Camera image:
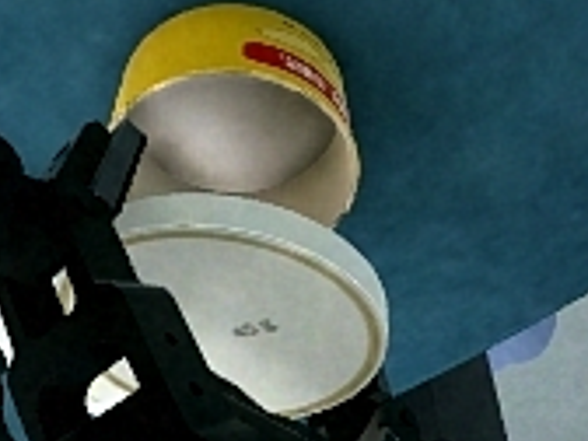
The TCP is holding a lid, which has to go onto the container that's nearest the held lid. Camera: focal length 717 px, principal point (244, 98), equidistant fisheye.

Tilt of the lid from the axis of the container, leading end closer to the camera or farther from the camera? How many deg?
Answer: closer, 2 degrees
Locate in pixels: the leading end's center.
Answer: (221, 311)
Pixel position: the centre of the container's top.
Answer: (228, 180)
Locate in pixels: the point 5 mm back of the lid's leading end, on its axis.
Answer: (218, 328)
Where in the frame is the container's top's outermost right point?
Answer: (359, 186)
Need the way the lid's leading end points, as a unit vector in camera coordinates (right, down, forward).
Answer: [0.11, -0.58, 0.80]
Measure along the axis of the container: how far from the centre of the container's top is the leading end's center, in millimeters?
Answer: 44.6 mm
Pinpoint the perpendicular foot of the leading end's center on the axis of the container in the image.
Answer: (222, 307)
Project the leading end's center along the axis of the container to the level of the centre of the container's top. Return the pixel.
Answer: (227, 184)
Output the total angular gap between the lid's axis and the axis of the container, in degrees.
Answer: 6 degrees
